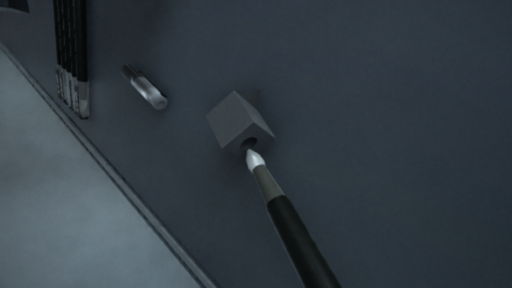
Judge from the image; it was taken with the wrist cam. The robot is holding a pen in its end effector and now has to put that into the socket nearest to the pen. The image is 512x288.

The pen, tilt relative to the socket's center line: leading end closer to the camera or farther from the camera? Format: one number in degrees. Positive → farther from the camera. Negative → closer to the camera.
10

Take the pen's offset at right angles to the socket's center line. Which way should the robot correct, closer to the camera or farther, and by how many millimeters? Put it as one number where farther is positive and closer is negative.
-2.5 mm

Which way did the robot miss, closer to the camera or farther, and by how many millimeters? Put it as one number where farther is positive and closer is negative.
+2.5 mm

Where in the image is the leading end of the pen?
(248, 150)

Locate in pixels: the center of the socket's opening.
(248, 143)

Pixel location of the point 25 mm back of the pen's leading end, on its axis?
(269, 189)

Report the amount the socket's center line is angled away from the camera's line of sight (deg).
58

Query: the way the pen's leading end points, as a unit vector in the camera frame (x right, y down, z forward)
[-0.38, -0.64, 0.67]

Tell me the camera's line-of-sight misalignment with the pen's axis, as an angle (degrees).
49

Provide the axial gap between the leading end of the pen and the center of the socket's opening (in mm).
2.0

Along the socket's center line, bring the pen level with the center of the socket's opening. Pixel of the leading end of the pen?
(247, 147)

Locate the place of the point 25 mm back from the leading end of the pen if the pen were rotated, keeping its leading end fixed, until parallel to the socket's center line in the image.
(272, 193)
